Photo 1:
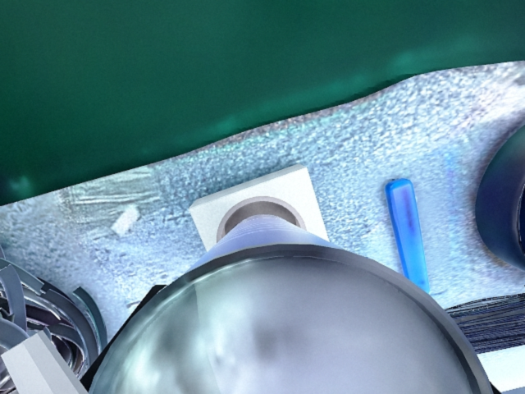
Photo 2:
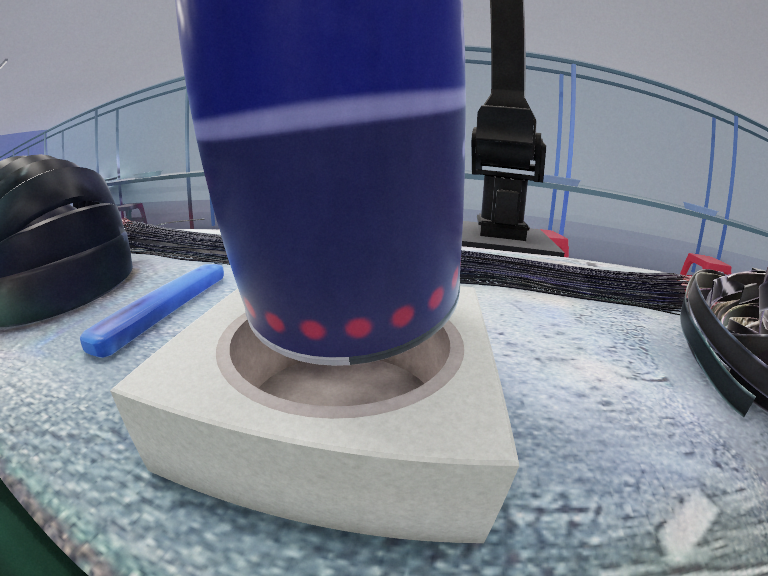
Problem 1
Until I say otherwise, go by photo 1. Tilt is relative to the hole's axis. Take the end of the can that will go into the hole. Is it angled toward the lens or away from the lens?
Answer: Away from the lens

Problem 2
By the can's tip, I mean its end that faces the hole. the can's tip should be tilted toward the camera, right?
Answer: yes

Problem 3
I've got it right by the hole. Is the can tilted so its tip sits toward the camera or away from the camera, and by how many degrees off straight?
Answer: Tip away from the camera, 15°

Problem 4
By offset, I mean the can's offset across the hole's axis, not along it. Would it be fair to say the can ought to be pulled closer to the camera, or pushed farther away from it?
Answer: pulled
